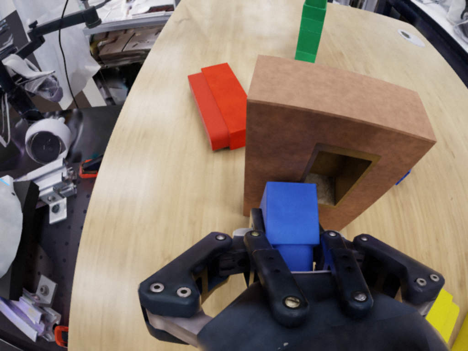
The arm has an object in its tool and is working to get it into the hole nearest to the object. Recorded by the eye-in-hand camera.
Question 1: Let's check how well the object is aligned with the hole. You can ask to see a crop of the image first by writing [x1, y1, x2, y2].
[190, 80, 440, 330]
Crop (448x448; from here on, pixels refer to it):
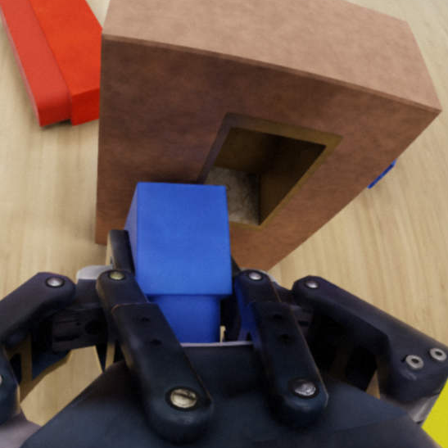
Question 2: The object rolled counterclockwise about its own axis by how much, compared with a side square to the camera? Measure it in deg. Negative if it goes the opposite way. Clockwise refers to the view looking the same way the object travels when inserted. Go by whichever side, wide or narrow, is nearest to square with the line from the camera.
-11
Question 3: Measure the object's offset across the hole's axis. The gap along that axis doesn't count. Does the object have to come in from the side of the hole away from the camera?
Yes
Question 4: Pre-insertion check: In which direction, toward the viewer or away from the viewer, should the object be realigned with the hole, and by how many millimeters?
Toward the viewer, 20.3 mm
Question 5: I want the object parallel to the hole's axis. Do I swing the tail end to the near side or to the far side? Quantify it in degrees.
near side, 6°
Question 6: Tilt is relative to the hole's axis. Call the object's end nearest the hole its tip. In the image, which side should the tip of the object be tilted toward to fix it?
Right
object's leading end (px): [166, 214]
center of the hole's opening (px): [248, 185]
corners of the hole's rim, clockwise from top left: [231, 126], [327, 145], [259, 225], [188, 214]
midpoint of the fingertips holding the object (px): [163, 255]
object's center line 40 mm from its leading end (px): [166, 313]
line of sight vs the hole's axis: 61°
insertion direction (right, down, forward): [0.20, -0.85, 0.48]
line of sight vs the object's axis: 70°
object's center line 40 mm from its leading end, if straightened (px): [152, 311]
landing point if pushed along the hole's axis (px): [167, 204]
